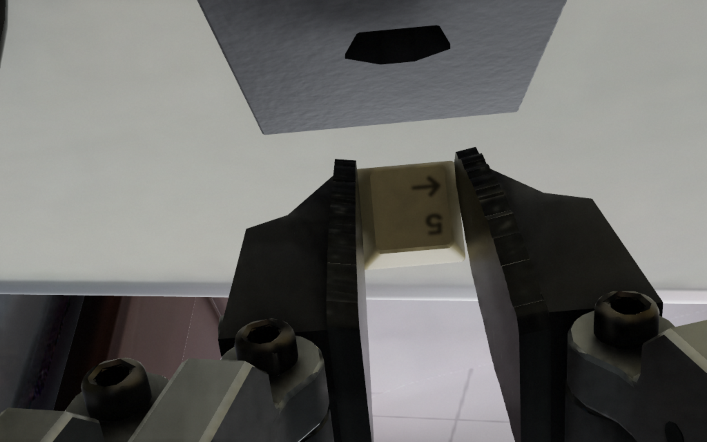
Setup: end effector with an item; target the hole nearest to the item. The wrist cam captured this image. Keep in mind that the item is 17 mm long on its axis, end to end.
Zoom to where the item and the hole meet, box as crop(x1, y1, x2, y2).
crop(230, 0, 620, 390)
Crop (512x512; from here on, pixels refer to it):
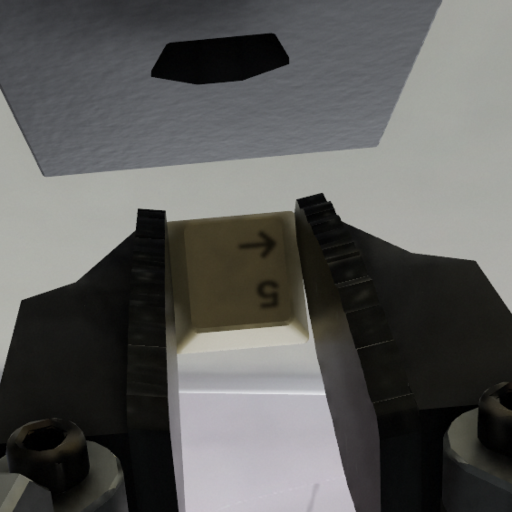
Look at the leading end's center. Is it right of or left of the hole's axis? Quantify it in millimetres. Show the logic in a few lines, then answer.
Leading end at [228, 212], hole at [220, 61]
Gap along the axis ≈ 20.5 mm
Pushed straight in, it lands at [213, 60]
Its miss has a component of 6.2 px left
Scale that way ≈ 7.73 px/mm
Offset = 6.2 / 7.73 = 0.8 mm
Answer: 0.8 mm left
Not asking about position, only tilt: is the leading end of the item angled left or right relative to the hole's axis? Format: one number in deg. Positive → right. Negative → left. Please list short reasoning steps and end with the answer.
Leading end at [228, 212]
10 mm back along its center line: [236, 288]
If it were straight, that would be at [236, 289]
The difference has a component of 0.0 px right
At about 8.12 px/mm, that's 0.0 / 8.12 = 0.0 mm
Its back end leans asin(0.0 / 10) = 0° that way
Answer: 0
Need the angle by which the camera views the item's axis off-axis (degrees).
71
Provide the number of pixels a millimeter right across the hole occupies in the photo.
7.7
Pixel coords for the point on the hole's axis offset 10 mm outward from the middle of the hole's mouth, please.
[227, 134]
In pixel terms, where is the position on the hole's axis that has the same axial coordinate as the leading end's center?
[235, 212]
